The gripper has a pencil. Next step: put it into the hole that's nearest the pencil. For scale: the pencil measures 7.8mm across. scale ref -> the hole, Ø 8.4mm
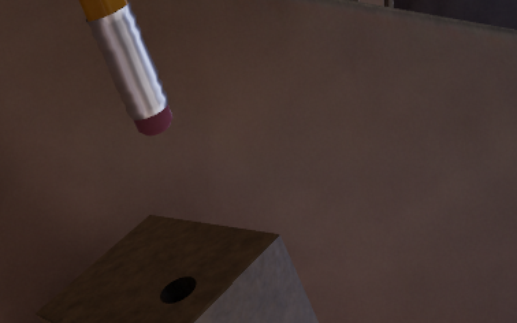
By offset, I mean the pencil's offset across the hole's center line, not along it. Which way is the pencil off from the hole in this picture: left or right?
right

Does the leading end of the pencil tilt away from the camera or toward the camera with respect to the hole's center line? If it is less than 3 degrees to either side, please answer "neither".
away

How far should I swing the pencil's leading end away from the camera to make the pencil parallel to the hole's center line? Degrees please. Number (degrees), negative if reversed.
-6

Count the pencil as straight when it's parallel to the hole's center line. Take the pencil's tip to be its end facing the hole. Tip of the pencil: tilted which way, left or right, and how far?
3° to the left

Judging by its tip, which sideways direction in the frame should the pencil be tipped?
Right
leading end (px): (157, 128)
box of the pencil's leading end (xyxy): [140, 119, 175, 139]
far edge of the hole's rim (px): (173, 280)
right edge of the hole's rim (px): (195, 280)
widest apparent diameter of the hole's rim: 40 px
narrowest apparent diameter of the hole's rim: 21 px
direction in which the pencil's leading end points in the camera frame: [0.37, 0.77, 0.53]
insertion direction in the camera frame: [0.44, 0.78, 0.44]
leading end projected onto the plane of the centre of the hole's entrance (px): (227, 267)
